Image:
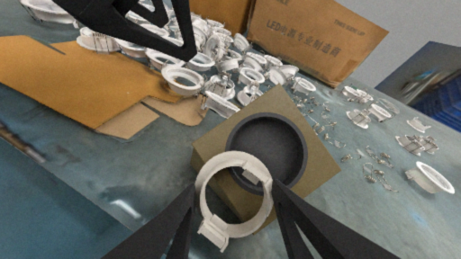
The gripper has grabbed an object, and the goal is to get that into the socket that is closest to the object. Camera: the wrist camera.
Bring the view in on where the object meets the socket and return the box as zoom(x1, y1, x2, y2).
zoom(100, 49, 310, 259)
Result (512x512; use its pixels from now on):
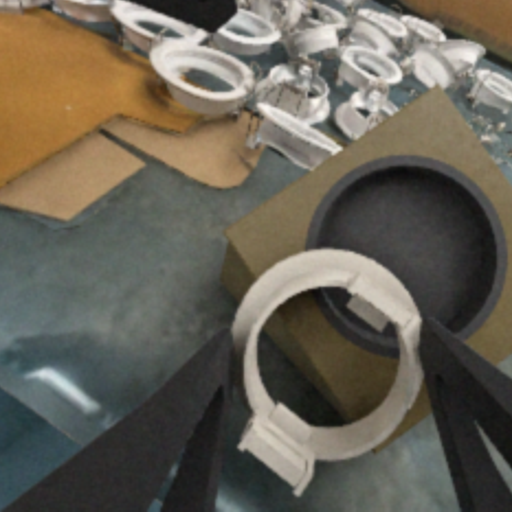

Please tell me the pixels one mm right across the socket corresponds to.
2.9

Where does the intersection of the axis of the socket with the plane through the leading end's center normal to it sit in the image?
x=412, y=258

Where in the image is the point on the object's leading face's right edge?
x=425, y=346

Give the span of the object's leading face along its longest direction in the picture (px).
204

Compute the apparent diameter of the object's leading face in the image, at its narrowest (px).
194

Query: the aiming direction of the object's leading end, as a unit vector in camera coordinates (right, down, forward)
[0.00, 0.13, 0.99]

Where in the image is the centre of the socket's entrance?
x=406, y=255

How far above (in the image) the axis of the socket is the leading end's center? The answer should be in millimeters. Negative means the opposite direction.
-28.0

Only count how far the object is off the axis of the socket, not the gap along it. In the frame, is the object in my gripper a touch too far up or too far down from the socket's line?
down

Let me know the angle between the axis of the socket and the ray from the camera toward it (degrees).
17

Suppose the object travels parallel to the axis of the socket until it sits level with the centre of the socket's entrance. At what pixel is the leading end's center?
x=326, y=339

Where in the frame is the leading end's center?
x=327, y=346
